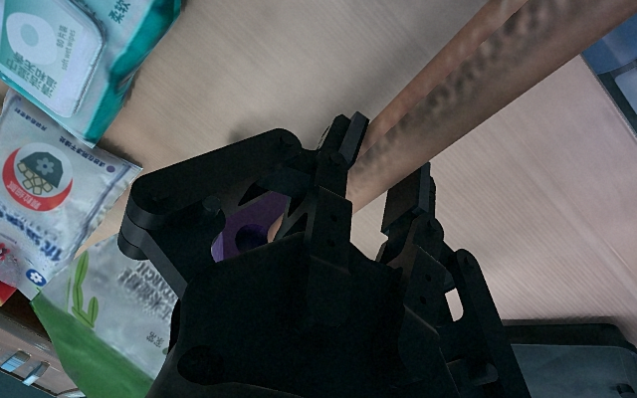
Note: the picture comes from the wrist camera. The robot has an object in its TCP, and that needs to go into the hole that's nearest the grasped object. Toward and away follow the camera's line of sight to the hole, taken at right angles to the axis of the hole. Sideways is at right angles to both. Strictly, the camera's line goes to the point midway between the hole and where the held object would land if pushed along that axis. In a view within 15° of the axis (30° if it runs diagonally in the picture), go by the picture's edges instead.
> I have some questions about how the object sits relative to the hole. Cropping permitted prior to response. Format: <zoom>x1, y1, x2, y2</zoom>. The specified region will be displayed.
<zoom>180, 170, 350, 340</zoom>
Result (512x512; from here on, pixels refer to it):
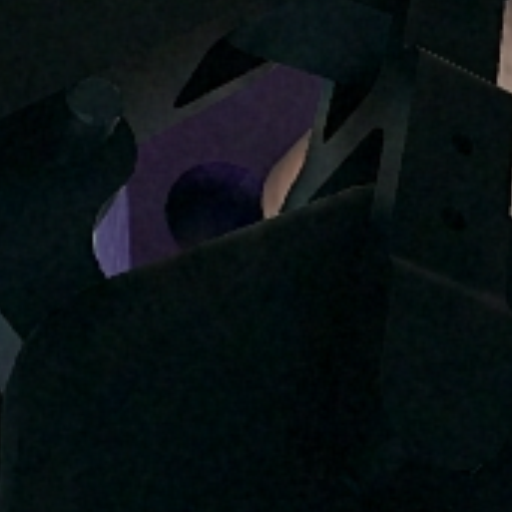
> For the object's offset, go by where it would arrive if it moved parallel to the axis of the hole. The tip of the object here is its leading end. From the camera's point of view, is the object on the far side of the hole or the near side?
The far side
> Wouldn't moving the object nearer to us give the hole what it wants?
Yes
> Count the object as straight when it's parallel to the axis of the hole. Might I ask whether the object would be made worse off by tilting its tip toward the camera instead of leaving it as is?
No
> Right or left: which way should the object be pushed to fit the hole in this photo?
It should be pushed to the left.
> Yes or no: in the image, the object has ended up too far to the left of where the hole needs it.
No
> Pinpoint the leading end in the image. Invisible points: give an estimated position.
(316, 206)
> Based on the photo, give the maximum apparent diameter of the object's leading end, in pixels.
117 px
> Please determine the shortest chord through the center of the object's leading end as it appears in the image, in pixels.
104 px
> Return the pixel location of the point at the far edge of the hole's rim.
(259, 176)
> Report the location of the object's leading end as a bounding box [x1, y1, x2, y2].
[260, 152, 369, 264]
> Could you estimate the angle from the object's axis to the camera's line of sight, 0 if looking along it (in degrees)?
28°
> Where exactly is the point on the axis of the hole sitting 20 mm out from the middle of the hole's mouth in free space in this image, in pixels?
(255, 176)
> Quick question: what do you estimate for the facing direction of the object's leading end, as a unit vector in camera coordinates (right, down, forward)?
[-0.43, 0.39, 0.81]
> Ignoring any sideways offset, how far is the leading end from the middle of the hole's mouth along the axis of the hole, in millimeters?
7.9 mm
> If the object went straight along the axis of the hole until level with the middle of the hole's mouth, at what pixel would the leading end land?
(304, 221)
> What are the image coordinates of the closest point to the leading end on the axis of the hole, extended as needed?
(238, 201)
